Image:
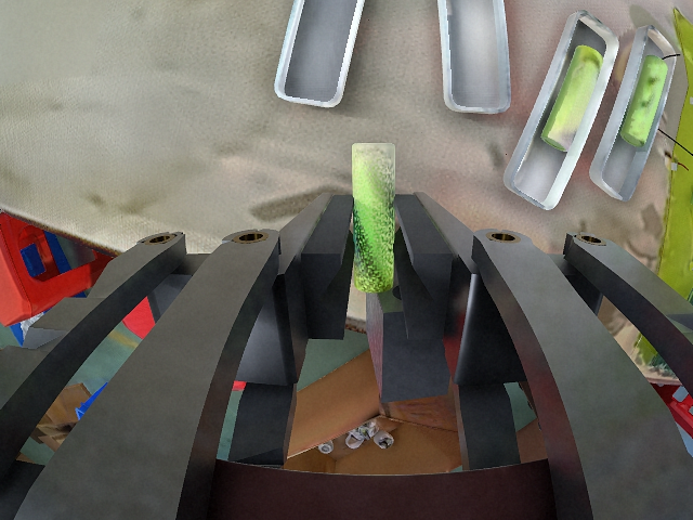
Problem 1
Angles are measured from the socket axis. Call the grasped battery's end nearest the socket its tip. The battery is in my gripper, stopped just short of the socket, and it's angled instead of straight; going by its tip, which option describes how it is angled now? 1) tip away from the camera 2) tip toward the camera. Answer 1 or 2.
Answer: 2
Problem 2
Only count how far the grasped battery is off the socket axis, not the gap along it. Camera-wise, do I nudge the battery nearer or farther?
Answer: nearer
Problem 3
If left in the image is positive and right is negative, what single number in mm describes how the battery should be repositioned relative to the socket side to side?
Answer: -15.5 mm
